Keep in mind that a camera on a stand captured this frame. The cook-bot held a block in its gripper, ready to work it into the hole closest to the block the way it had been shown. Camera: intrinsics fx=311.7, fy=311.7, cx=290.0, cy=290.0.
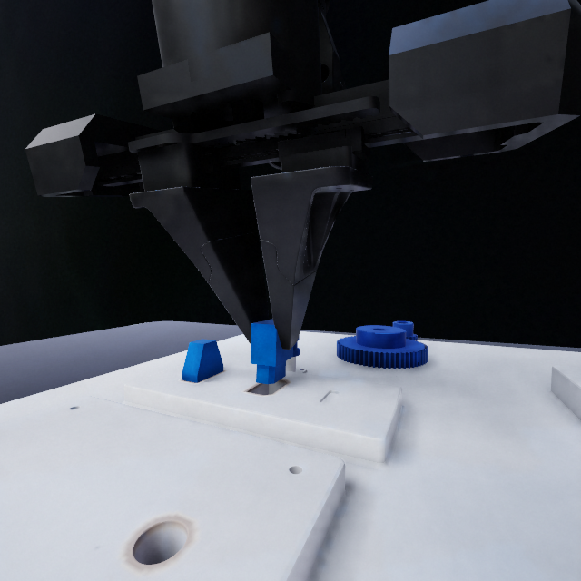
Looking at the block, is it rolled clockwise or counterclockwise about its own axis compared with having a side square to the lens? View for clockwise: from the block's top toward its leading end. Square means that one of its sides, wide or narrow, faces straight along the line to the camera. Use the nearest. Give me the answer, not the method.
clockwise
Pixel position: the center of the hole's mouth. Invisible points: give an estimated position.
(269,386)
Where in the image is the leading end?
(272,378)
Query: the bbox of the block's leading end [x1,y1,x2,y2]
[256, 373, 284, 384]
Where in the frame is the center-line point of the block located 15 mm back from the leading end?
(273,345)
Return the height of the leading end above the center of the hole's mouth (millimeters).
2.5
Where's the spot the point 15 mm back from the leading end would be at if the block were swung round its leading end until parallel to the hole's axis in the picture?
(272,345)
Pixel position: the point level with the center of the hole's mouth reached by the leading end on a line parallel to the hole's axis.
(272,384)
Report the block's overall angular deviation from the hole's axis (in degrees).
3
